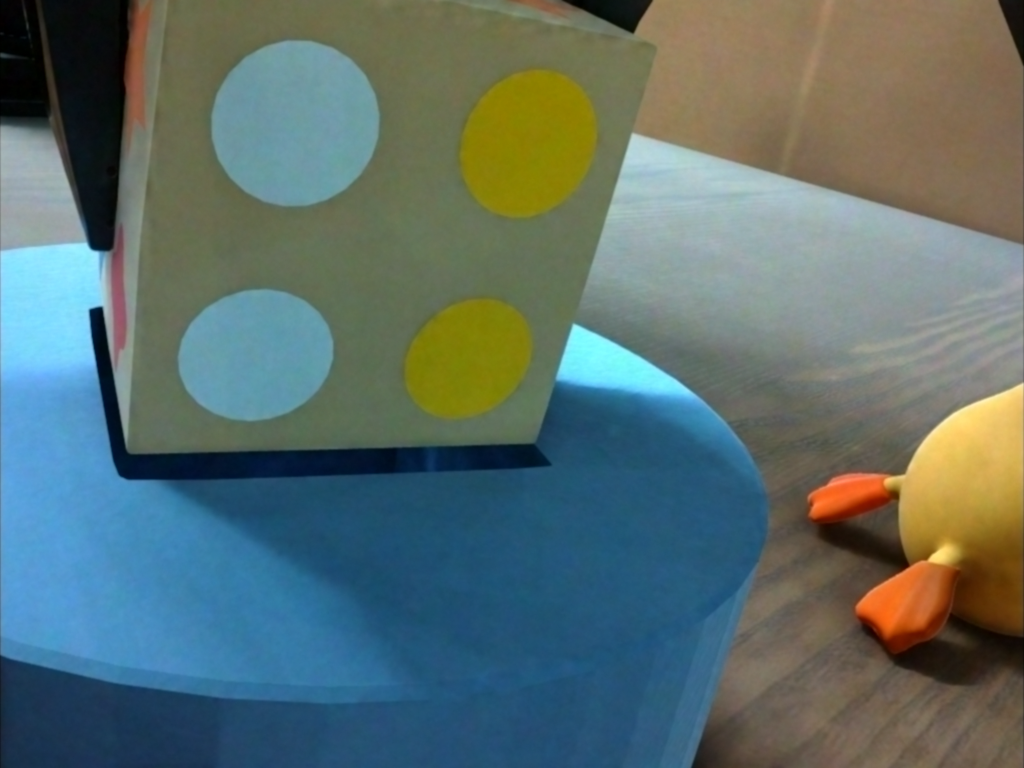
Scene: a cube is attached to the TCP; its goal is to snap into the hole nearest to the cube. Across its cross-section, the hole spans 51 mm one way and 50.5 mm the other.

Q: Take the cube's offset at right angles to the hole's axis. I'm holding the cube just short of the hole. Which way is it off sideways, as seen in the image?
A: Left.

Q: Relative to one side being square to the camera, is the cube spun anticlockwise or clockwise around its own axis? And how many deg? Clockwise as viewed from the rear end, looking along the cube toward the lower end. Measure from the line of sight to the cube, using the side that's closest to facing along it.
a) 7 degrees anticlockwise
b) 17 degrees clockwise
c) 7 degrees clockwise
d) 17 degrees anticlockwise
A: d

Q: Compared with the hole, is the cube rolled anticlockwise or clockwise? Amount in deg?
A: anticlockwise, 1 degree

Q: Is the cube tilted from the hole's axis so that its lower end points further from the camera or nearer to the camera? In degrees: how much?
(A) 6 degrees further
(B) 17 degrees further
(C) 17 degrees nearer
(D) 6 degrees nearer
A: A

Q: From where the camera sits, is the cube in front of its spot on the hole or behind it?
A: behind

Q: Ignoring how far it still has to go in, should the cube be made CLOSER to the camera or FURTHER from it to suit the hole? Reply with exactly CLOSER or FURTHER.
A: CLOSER

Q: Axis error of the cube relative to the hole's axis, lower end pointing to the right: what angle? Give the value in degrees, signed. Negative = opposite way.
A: -1

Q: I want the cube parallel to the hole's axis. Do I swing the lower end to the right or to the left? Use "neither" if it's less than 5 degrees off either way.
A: neither

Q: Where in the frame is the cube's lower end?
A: (302, 355)

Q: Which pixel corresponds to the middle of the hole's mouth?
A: (305, 381)

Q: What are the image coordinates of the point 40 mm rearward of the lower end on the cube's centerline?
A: (349, 50)

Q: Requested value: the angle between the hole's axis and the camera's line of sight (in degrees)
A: 67 degrees

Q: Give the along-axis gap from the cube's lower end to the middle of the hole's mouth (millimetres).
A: 2.3 mm

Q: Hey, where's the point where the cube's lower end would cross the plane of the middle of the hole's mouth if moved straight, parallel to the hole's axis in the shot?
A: (300, 371)
